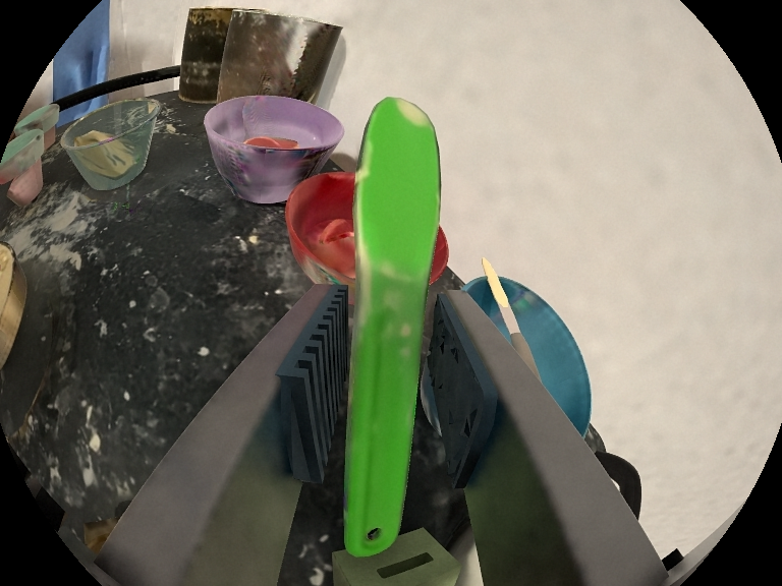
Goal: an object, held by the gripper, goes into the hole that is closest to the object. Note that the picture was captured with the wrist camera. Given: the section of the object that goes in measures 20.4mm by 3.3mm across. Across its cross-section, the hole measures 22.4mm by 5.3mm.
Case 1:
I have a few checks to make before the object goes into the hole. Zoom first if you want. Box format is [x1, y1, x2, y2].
[240, 296, 530, 586]
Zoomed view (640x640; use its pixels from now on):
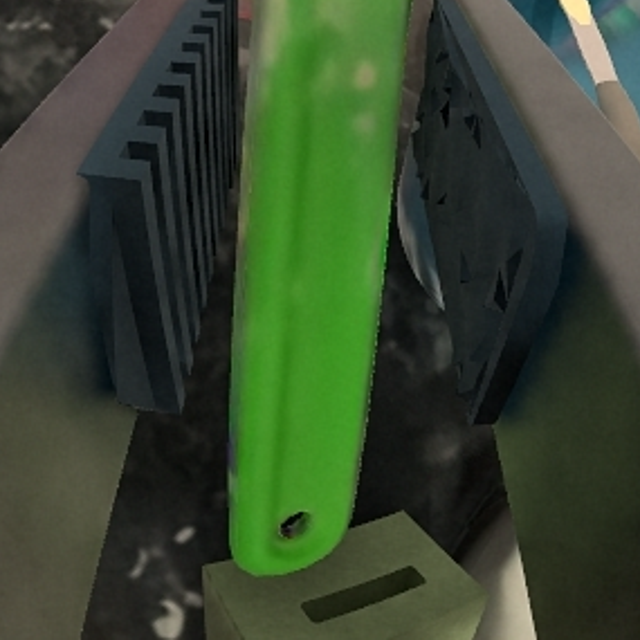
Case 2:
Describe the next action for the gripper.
Tilt the object's back end 3° toward the viewer, pivoting on its leading end. Twist it 5° clockwise, as seen from its back end. Move the object 13 mm to the right and 5 mm away from the viewer. Then slide it straight in.
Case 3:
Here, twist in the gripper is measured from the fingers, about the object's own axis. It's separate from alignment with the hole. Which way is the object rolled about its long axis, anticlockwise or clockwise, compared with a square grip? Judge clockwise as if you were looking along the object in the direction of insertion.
anticlockwise
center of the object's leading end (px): (290, 566)
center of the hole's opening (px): (365, 594)
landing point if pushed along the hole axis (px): (286, 607)
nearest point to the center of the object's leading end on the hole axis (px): (373, 552)
